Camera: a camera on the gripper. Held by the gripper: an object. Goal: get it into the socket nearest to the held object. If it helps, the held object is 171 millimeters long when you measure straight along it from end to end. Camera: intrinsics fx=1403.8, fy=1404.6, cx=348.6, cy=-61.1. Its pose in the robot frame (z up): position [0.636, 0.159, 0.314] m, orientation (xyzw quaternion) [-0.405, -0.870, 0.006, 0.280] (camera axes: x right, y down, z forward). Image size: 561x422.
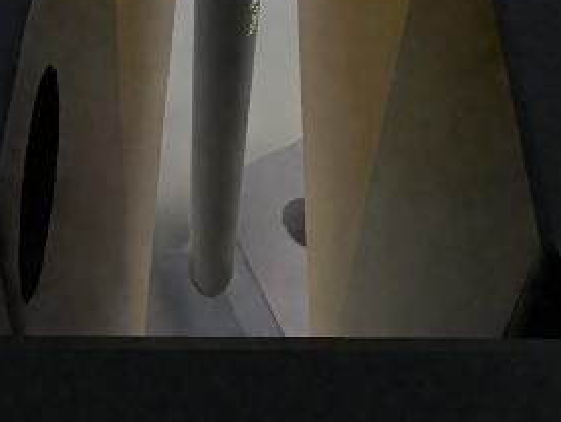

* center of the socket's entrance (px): (308, 220)
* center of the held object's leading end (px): (210, 274)
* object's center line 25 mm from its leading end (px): (214, 219)
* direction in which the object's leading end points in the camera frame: [-0.10, 0.53, 0.84]
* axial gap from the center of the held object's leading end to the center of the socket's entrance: 8.2 mm
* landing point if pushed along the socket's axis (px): (210, 290)
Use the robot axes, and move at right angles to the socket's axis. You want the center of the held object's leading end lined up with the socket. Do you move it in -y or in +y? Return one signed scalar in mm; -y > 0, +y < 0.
-6.5
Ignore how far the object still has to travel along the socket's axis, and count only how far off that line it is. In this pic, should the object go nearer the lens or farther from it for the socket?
Farther
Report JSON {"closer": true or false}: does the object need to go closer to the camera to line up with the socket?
{"closer": false}
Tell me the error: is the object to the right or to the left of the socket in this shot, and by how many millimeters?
To the left, 15.1 millimeters
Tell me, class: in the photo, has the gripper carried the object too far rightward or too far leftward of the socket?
It has carried it too far leftward.
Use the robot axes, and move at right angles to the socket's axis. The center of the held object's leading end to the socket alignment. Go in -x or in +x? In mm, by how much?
19.3 mm -x
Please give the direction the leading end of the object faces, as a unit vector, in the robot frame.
[0.01, 0.46, -0.89]
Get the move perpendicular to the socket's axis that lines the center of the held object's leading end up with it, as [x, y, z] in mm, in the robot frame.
[-19.3, 6.5, 3.4]
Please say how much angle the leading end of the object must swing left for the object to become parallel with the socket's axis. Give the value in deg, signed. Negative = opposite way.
0
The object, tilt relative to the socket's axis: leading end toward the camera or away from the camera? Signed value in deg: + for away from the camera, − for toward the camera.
0
